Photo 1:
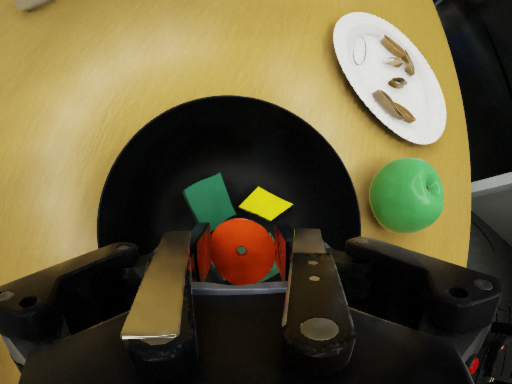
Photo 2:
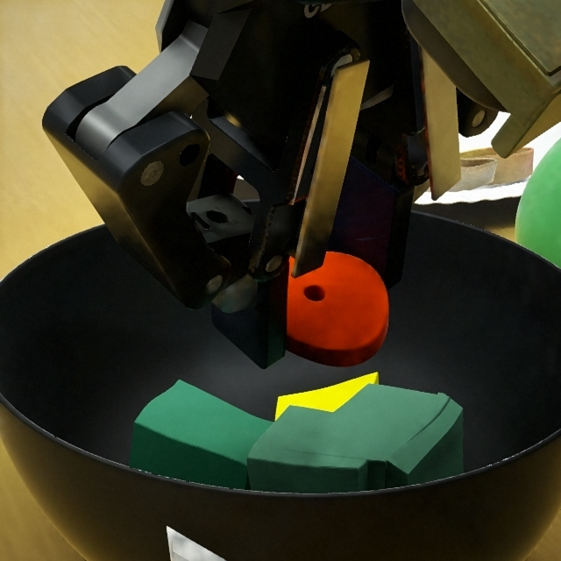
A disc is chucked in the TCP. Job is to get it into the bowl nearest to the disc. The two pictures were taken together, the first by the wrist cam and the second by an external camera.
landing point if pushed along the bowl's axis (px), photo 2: (321, 344)
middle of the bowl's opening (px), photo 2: (291, 322)
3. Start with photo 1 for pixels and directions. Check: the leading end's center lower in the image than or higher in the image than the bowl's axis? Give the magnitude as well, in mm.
lower, 14.4 mm
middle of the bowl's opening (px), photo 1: (242, 225)
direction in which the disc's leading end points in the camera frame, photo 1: [-0.03, -0.08, 1.00]
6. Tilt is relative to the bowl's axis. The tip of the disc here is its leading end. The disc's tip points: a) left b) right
b
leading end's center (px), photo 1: (242, 251)
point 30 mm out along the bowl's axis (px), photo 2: (293, 220)
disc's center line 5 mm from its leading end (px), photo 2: (323, 305)
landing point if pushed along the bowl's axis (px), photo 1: (240, 250)
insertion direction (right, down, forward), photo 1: [-0.27, 0.18, 0.95]
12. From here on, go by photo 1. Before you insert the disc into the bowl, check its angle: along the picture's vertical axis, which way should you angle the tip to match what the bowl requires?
Down
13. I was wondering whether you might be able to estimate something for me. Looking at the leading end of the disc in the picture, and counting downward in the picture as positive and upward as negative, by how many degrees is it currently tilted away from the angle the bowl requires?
-15°
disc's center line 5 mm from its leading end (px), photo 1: (242, 254)
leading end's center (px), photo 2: (322, 318)
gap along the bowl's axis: 7.6 mm
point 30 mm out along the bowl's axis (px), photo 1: (256, 222)
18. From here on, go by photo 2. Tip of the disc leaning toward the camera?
No
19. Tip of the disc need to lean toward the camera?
Yes
